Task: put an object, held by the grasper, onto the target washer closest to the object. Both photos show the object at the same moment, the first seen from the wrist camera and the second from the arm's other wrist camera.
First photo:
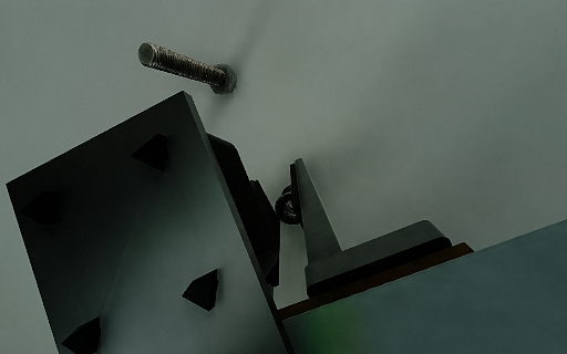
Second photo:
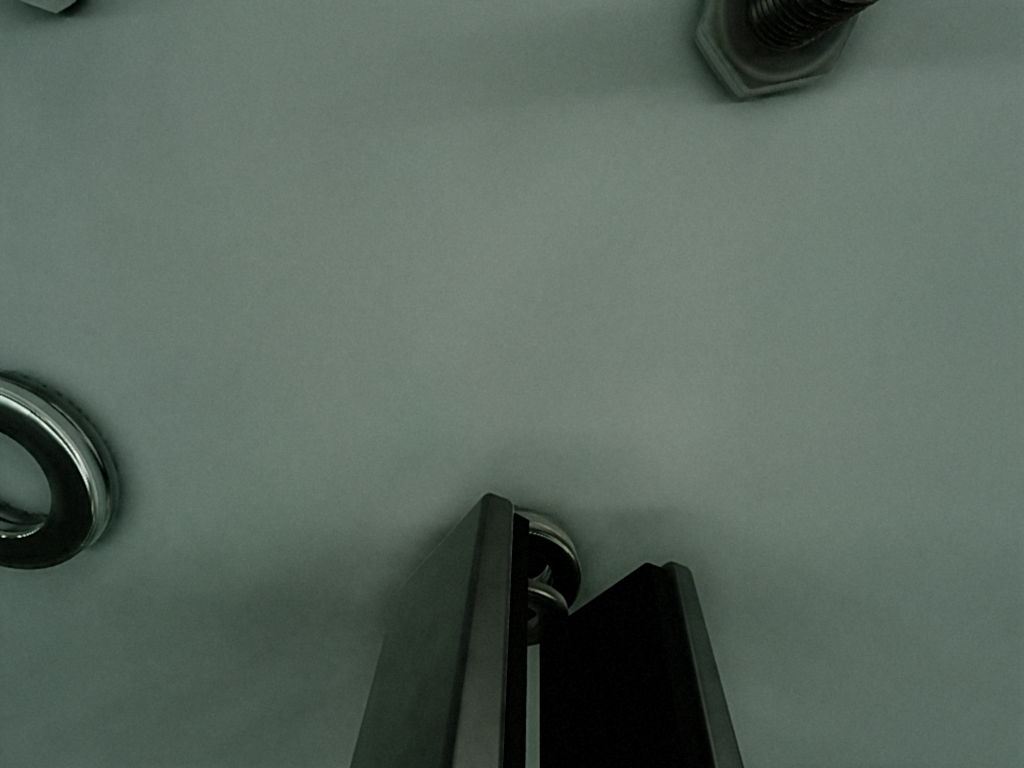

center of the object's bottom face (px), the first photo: x=292, y=207
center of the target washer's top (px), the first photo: x=296, y=201
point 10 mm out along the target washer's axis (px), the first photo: x=290, y=205
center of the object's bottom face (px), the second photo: x=504, y=607
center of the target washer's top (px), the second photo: x=520, y=579
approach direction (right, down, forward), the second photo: [0.08, -0.33, 0.94]
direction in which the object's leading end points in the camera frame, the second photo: [0.03, -0.65, 0.76]
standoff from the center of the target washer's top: 5 mm
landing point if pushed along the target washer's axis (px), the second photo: x=507, y=584
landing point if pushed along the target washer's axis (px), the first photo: x=295, y=205

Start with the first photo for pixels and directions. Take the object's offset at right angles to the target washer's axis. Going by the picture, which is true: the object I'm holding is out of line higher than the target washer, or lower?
lower

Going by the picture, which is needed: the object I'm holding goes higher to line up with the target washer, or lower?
higher

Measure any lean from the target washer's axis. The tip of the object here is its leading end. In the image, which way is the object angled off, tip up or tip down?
Tip up

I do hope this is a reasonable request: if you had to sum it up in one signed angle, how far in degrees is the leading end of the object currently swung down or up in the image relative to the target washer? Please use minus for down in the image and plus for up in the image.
+10°
